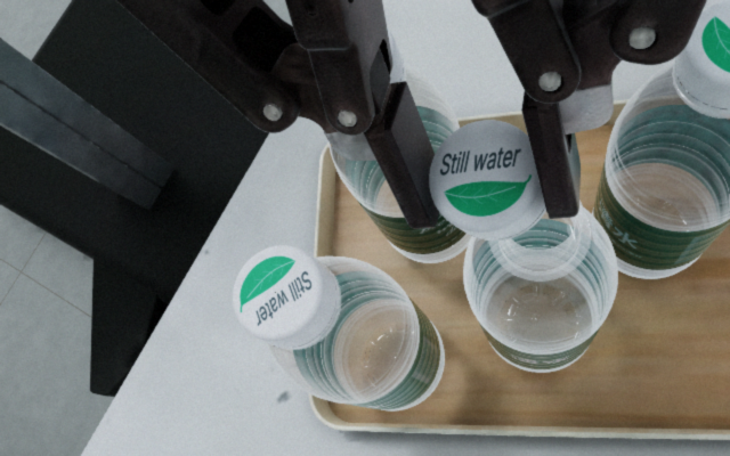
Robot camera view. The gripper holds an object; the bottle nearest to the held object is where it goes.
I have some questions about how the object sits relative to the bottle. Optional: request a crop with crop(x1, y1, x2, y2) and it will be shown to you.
crop(350, 10, 660, 320)
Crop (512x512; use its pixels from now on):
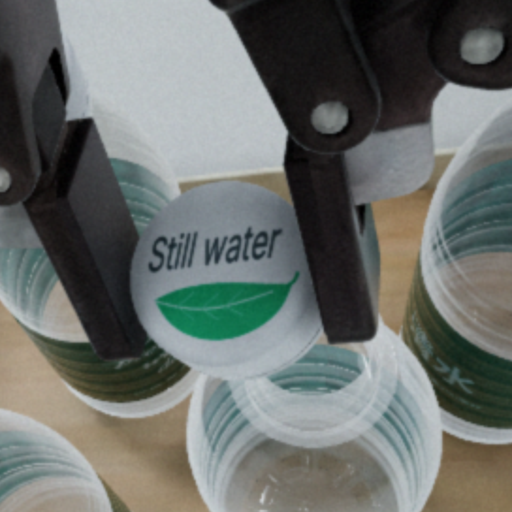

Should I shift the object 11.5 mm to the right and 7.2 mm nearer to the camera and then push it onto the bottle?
Not yet. Tilt the object's back end 11° to the right and 10° further from the camera, pivoting on its lower end. Then make that move, and push it straight on.

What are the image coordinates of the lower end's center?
(241, 290)

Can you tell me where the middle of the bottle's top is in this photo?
(311, 337)

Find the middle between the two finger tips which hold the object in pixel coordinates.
(237, 313)

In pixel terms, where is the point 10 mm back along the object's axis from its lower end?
(226, 278)

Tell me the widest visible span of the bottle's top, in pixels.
147

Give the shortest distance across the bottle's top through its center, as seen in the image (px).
133

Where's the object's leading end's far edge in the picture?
(231, 202)

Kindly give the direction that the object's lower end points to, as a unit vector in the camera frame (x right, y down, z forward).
[0.43, 0.13, 0.89]

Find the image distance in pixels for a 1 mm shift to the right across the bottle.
5.8

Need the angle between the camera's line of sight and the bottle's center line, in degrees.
19

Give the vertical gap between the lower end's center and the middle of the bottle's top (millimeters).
8.2

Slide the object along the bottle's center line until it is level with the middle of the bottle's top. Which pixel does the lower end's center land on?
(244, 306)

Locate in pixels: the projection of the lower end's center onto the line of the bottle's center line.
(311, 322)
